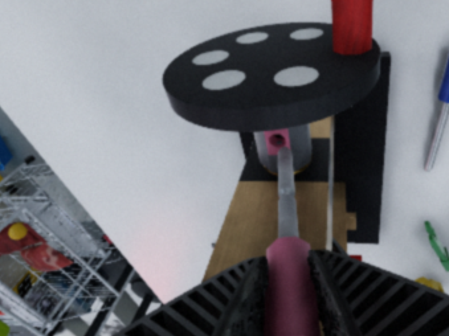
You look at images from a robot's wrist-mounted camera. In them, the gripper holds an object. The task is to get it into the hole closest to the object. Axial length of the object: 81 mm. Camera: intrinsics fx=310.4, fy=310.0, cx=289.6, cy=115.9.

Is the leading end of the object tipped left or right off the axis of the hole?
left
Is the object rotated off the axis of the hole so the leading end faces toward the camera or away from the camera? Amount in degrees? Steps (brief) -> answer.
Leading end at [284, 149]
50 mm back along its center line: [288, 237]
If it were straight, that would be at [261, 252]
The difference has a component of 17.3 px toward the camera
At about 1.95 px/mm, that's 17.3 / 1.95 = 8.9 mm
Its back end leans asin(8.9 / 50) = 10° that way, so its leading end points away from the camera
So: away, 10 deg
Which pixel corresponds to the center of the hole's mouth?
[277, 141]
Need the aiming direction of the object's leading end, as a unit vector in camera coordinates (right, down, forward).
[-0.04, -0.43, 0.90]
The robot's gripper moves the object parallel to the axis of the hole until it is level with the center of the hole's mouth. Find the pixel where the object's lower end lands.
[286, 142]
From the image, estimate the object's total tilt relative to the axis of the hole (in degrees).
13 deg
